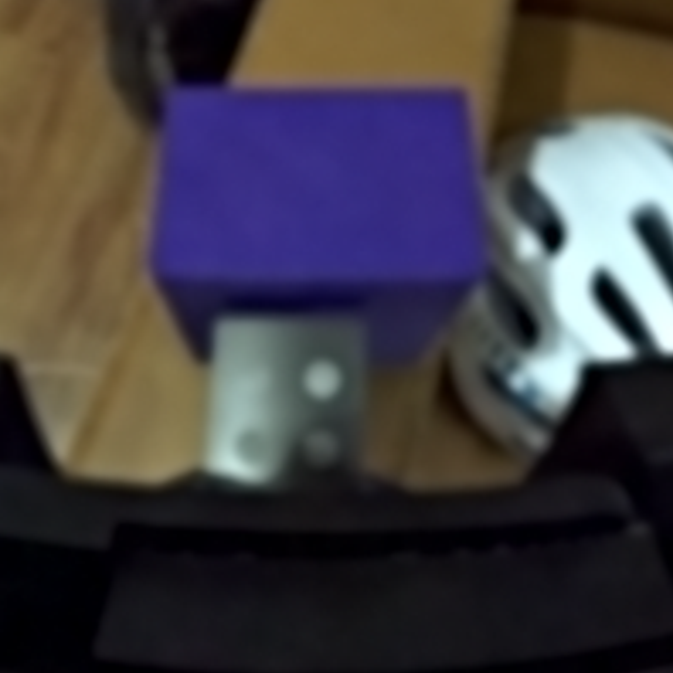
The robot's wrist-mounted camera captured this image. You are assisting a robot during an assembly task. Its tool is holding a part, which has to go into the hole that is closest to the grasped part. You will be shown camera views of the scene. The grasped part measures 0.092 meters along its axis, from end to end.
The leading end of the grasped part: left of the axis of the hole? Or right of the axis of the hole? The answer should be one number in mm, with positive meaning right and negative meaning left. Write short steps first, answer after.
Leading end at (290, 321), hole at (294, 301)
Gap along the axis ≈ 5.8 mm
Pushed straight in, it lands at (290, 296)
Its miss has a component of 3.7 px left
Scale that way ≈ 4.45 px/mm
Offset = 3.7 / 4.45 = 0.8 mm
Final answer: -0.8
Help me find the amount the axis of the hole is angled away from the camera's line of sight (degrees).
74 deg
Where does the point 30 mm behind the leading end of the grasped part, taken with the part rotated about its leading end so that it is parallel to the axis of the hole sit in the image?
(286, 455)
